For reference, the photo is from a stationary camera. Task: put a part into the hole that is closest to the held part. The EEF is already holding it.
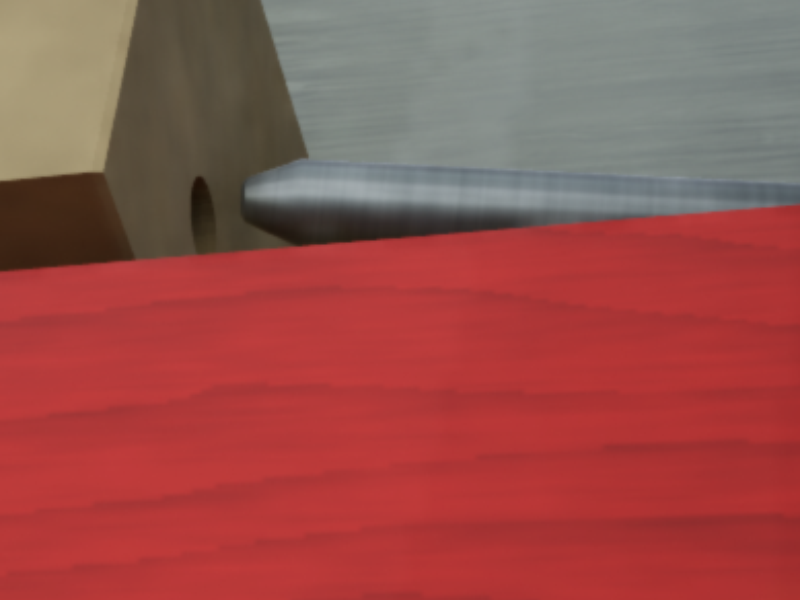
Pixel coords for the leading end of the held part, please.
(241, 200)

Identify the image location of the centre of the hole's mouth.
(203, 224)

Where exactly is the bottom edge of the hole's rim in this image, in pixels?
(208, 274)

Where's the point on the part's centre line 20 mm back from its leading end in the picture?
(537, 215)

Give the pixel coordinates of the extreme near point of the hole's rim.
(191, 226)

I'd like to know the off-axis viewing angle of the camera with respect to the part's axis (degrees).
89°

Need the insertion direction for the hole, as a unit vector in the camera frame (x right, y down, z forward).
[-0.94, 0.13, 0.31]

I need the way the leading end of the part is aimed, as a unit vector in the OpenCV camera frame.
[-0.99, -0.04, 0.11]

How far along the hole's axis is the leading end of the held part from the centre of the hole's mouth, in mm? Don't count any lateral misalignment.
2.4 mm

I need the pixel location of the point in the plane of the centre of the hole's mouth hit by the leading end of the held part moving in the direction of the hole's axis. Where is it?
(206, 203)

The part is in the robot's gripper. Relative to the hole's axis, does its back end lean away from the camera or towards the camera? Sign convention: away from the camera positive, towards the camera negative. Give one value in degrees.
13

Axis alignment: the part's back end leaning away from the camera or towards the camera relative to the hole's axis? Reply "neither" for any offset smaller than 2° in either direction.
Away

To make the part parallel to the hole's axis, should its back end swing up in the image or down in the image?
Up

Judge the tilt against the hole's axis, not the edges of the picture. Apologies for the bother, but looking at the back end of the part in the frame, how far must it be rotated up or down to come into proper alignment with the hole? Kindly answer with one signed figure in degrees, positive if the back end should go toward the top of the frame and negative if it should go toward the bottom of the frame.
+8°

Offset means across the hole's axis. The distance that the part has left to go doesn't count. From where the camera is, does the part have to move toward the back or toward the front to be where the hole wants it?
front

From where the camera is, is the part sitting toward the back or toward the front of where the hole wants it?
back

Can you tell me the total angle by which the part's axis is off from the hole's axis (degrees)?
15°
